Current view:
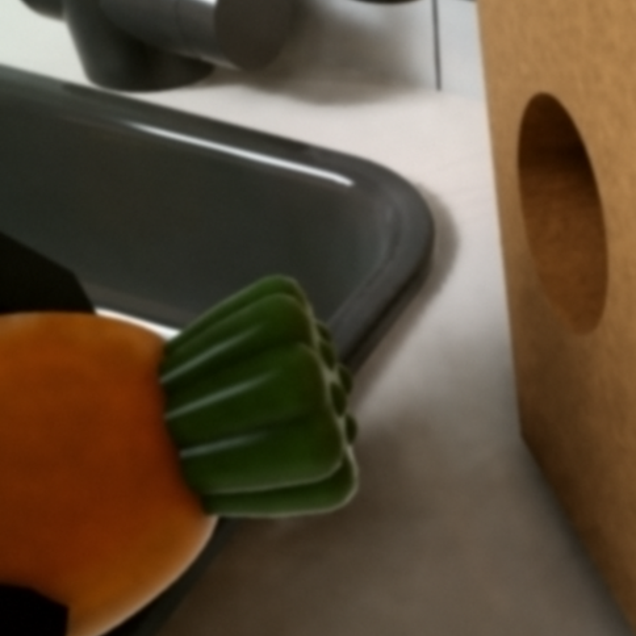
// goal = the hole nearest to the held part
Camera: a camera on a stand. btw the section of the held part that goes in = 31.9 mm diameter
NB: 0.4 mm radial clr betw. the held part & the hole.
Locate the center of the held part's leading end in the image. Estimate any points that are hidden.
[352, 376]
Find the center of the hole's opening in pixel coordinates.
[557, 216]
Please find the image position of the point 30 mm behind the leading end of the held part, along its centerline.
[75, 466]
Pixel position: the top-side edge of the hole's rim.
[531, 97]
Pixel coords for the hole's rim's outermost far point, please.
[525, 231]
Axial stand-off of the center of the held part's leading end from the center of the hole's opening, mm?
27.8 mm
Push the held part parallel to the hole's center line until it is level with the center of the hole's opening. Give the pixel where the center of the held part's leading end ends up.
[549, 327]
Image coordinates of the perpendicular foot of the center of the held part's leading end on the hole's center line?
[329, 257]
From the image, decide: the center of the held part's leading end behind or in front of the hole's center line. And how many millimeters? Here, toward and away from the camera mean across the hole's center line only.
Behind, 14.6 mm
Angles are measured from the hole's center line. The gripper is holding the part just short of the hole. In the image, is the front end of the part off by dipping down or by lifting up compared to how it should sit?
up
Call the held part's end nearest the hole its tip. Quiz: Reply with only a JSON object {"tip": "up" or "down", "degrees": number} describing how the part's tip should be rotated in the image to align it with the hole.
{"tip": "down", "degrees": 4}
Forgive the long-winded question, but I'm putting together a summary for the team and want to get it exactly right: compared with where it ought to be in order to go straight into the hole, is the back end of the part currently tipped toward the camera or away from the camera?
Away
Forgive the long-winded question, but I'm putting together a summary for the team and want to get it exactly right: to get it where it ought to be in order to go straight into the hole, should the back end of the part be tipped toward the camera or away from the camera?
Toward
